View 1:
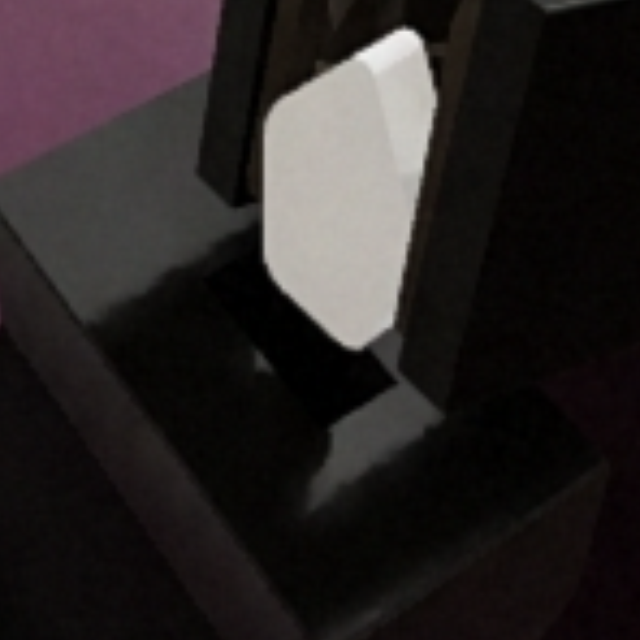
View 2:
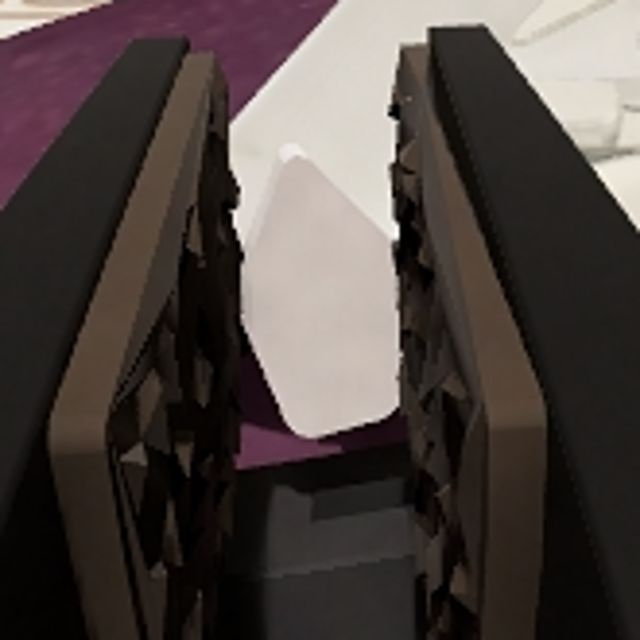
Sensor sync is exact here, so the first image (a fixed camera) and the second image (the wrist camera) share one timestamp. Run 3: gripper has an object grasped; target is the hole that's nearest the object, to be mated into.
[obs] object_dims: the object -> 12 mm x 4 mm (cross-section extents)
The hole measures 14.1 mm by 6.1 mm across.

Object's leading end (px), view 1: [333, 301]
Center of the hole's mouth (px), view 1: [298, 329]
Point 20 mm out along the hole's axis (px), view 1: [303, 133]
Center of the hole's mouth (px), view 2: [400, 491]
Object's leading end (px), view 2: [343, 418]
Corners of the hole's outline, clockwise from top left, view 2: [313, 492], [485, 461], [494, 489], [310, 522]
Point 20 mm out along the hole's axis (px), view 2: [353, 243]
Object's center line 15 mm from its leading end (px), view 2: [310, 233]
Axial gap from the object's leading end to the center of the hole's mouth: 0.0069 m
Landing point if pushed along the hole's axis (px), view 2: [359, 500]
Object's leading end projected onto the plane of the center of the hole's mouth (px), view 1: [329, 362]
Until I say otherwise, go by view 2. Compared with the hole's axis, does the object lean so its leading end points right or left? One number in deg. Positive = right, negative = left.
-1
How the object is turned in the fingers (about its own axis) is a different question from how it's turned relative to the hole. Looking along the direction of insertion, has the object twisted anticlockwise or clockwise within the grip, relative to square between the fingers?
anticlockwise
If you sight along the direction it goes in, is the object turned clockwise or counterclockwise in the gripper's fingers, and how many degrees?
Counterclockwise, 9 degrees
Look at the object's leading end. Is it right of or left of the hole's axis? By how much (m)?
0.0032 m left
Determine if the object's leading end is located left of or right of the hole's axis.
Left
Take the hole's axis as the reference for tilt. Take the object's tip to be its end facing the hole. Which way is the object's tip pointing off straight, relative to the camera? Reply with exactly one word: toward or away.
away
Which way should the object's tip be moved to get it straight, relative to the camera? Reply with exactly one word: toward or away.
toward
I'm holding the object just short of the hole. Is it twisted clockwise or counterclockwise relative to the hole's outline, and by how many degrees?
Counterclockwise, 9 degrees.
